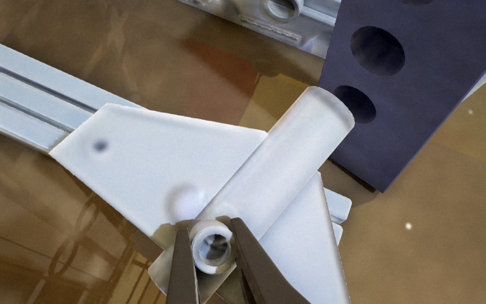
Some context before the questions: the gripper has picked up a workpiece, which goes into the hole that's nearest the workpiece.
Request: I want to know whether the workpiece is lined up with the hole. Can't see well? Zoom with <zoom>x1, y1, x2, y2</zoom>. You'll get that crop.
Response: <zoom>150, 0, 450, 300</zoom>
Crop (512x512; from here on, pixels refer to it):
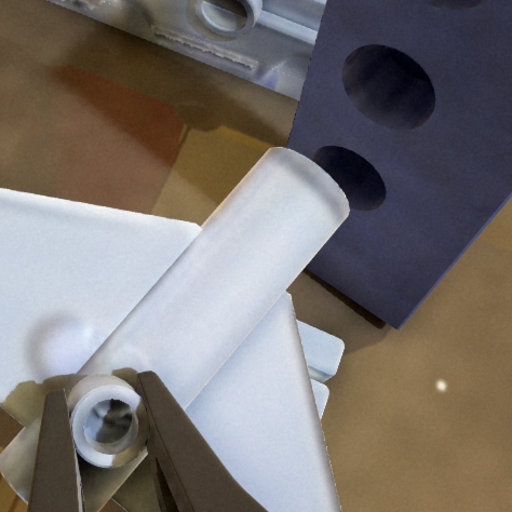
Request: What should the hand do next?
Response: Swing the workpiece's rear end 13° to the near side, pivoting on its leading end. Move the workpiece 1.9 mm to the near side. Then guide it straight in.
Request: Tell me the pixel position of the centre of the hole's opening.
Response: (386, 88)
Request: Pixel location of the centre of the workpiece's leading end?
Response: (308, 181)
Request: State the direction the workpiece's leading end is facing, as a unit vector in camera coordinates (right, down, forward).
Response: [0.65, -0.74, 0.14]
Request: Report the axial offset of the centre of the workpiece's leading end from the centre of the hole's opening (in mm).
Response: 32.4 mm
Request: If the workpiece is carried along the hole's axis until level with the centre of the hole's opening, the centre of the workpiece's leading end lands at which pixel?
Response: (383, 94)
